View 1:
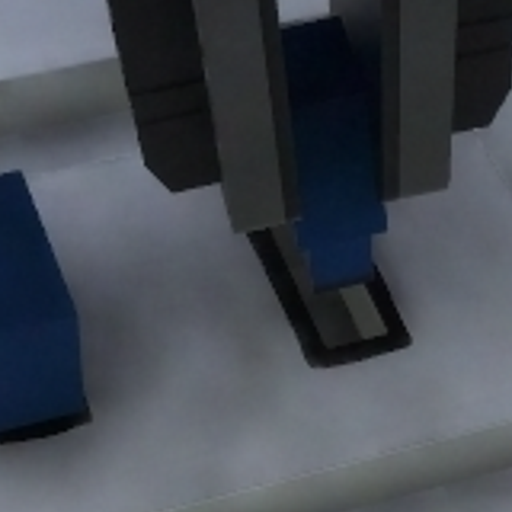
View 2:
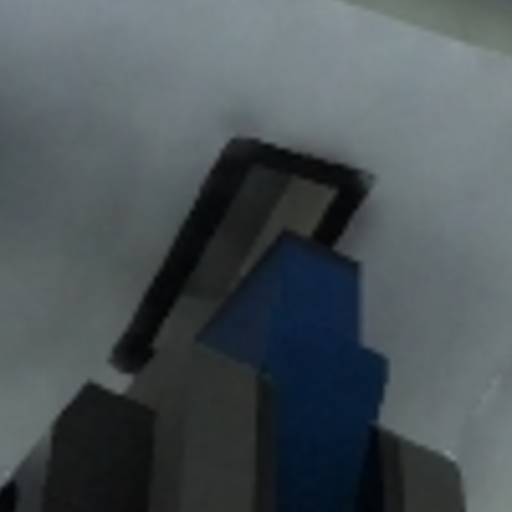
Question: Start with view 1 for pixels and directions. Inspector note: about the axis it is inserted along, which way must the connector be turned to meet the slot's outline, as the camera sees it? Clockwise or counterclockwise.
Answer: counterclockwise
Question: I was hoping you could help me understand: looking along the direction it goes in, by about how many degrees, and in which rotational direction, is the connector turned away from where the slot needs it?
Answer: 6° clockwise
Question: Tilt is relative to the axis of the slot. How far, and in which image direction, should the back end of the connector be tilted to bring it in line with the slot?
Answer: 5° to the right
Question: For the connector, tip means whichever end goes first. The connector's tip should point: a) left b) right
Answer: a
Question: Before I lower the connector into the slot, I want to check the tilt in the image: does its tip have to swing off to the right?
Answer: No
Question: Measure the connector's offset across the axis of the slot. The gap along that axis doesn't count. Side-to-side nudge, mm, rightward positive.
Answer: 1.1 mm
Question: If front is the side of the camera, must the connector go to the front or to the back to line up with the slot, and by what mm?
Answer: To the front, 1.0 mm.
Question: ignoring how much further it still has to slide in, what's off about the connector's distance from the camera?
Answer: it's too far
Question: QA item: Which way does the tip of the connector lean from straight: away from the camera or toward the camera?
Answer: The tip leans 9° away from the camera.
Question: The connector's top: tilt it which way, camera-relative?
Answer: Away from the camera.
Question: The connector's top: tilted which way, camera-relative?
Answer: Toward the camera.
